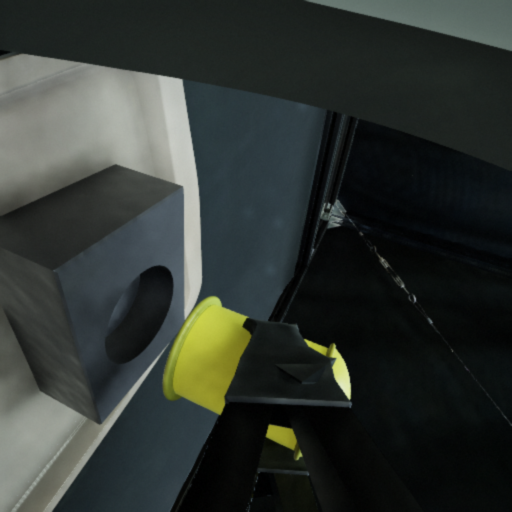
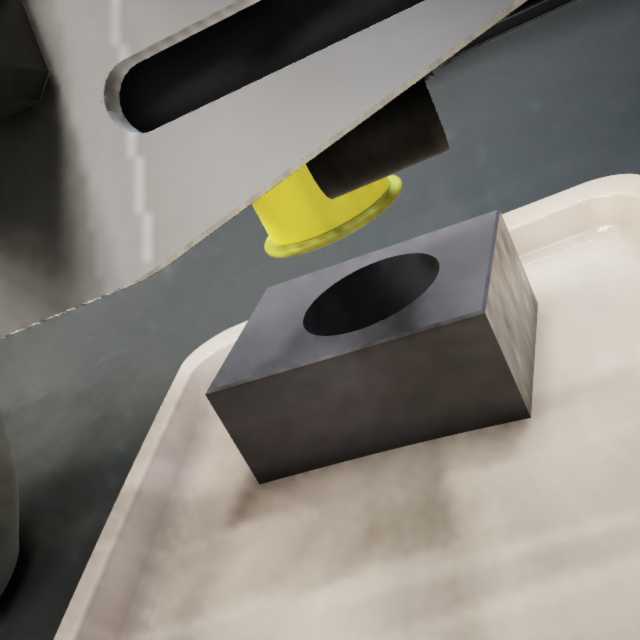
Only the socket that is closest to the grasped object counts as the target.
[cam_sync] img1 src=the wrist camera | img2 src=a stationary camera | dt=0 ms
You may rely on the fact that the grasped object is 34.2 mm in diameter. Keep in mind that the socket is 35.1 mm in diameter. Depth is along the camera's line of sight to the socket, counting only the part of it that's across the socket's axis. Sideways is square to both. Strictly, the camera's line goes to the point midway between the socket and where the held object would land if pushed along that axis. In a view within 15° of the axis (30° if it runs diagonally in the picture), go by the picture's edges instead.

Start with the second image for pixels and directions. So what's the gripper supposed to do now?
Move the grasped object 2.6 mm further from the camera. Then slide it straight in.
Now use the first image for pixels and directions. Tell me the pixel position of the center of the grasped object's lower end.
(193, 345)
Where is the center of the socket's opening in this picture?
(143, 314)
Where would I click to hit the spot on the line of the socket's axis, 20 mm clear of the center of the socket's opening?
(194, 337)
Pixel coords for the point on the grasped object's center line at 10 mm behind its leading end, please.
(221, 357)
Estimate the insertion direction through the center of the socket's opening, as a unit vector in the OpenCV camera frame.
[-0.91, -0.33, 0.25]
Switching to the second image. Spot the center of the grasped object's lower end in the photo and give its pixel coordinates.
(334, 218)
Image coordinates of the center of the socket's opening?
(369, 292)
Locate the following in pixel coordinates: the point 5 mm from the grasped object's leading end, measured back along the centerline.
(324, 198)
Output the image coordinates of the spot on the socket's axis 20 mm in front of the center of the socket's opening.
(334, 219)
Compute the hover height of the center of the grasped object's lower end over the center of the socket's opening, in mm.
21.1 mm
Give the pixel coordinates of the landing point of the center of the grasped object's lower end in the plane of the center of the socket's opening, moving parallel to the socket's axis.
(372, 296)
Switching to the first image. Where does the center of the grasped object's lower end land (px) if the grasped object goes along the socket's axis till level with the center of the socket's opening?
(139, 321)
